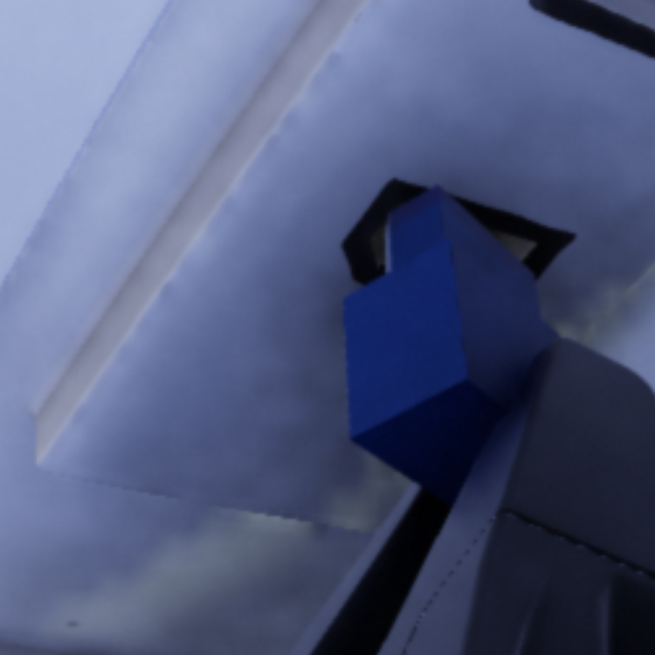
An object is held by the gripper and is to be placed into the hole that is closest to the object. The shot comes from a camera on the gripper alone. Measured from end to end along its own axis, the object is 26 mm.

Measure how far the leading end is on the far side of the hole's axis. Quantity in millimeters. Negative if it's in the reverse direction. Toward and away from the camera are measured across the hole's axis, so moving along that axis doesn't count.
-6.1
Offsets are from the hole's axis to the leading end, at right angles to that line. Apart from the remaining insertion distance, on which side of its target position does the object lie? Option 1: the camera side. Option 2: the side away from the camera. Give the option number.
1
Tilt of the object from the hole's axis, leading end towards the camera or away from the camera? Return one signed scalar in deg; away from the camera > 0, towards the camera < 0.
4.4
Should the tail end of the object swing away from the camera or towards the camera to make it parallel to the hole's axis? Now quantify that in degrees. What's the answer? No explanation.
Away, 4.4°
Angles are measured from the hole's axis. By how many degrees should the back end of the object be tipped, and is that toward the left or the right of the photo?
5.8°, toward the right.
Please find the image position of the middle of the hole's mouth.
(449, 253)
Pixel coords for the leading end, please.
(455, 249)
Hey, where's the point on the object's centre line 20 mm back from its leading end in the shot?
(474, 408)
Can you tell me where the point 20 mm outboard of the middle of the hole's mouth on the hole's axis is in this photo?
(489, 408)
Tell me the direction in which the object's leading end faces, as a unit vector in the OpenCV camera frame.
[-0.08, -0.63, 0.78]
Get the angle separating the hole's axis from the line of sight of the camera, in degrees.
50.7°
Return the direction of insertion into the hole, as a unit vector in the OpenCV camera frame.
[-0.19, -0.66, 0.73]
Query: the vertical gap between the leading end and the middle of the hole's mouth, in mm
4.6 mm
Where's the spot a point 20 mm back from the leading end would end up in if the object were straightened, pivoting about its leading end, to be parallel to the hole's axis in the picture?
(499, 412)
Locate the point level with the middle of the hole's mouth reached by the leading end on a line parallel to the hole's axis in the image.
(446, 215)
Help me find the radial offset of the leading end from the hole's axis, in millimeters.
6.1 mm
